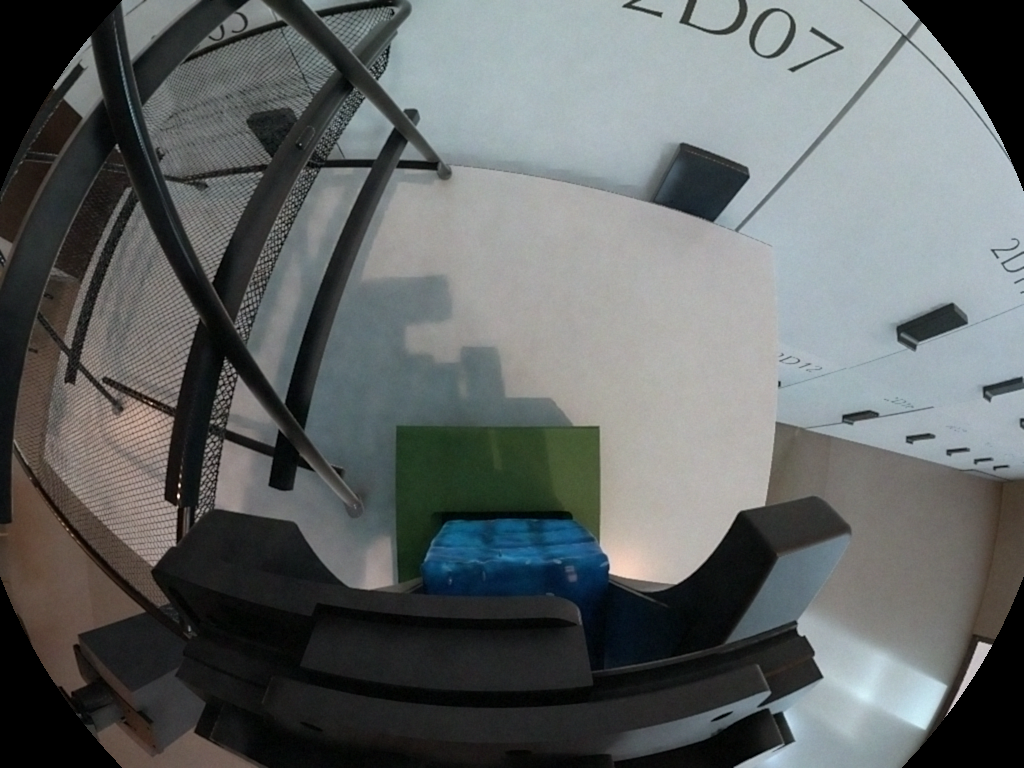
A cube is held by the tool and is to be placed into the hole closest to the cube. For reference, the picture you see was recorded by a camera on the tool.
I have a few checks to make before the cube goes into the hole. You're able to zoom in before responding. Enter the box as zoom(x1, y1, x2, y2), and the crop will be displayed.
zoom(370, 390, 670, 690)
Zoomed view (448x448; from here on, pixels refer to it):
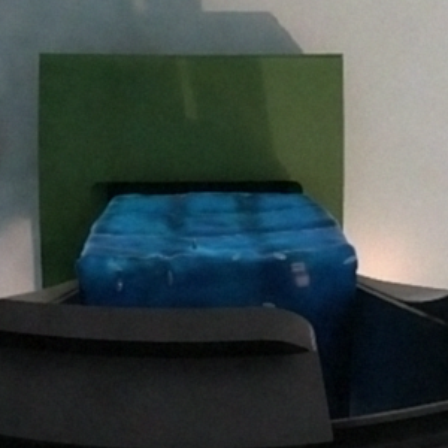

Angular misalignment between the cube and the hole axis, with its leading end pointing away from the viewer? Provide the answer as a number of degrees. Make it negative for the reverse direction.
-1.6

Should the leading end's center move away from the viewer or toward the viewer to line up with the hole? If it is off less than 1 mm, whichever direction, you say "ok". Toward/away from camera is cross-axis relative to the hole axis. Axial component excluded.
ok

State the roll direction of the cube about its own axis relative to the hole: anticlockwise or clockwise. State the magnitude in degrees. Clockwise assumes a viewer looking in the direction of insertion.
0.8 deg anticlockwise

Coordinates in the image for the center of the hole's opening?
(196, 277)

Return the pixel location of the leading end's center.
(212, 280)

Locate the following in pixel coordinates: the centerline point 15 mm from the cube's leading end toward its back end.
(213, 298)

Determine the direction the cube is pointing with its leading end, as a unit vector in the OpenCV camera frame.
[-0.02, 0.15, 0.99]

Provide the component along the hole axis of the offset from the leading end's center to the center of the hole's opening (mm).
3

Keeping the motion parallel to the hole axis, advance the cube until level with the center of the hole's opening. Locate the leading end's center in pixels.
(212, 277)

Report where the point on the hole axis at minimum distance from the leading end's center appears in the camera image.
(196, 280)

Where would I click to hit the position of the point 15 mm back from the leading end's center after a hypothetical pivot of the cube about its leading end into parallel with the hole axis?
(213, 296)
